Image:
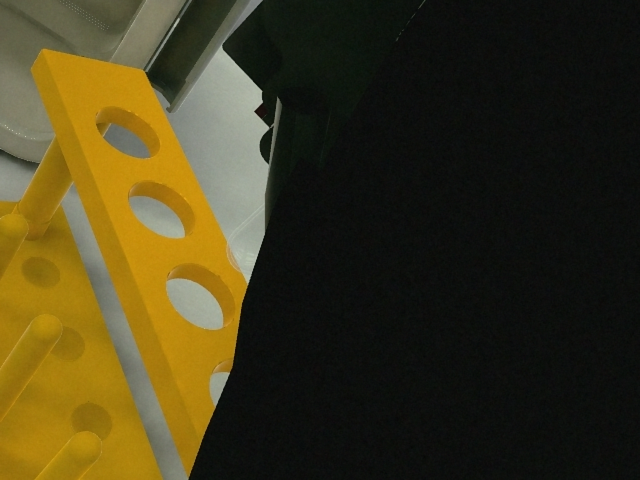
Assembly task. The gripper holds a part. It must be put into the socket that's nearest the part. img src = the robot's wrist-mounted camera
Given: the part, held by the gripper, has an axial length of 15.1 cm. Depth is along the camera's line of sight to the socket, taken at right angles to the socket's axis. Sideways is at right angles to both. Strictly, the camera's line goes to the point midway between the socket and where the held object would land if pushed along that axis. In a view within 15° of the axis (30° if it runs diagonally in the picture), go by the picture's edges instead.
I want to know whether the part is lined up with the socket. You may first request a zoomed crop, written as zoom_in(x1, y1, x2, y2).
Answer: zoom_in(160, 210, 310, 360)
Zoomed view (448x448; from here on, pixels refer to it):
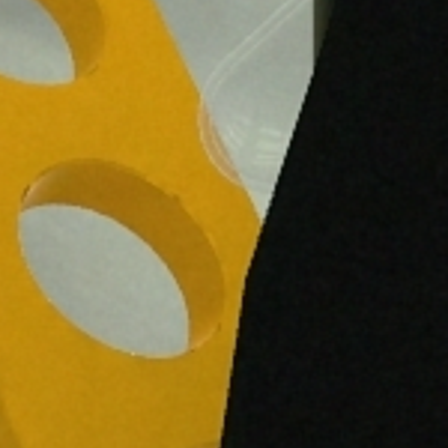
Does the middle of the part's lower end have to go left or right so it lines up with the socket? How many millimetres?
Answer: 1.3 mm left
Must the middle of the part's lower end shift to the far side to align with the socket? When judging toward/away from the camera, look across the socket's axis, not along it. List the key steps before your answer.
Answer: Leading end at (223, 165), socket at (126, 255)
Gap along the axis ≈ 9.8 mm
Pushed straight in, it lands at (172, 223)
Its miss has a component of 53.5 px to the far side
Scale that way ≈ 6.96 px/mm
Offset = 53.5 / 6.96 = 7.7 mm
Answer: no
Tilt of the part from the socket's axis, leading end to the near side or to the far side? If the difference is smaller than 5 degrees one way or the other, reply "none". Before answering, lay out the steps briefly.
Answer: If it were straight, the part would be seen about 51° from end-on
It's seen about 67° from end-on
Its rear end leans 67 - 51 = 16° to the far side, so its leading end points to the near side
Answer: near side
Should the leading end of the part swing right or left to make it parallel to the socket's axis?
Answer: right
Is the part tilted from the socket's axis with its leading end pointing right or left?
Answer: left
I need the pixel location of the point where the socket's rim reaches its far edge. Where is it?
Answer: (177, 198)
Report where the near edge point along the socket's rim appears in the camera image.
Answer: (71, 318)
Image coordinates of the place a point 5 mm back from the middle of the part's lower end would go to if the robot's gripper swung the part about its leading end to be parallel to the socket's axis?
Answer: (251, 134)
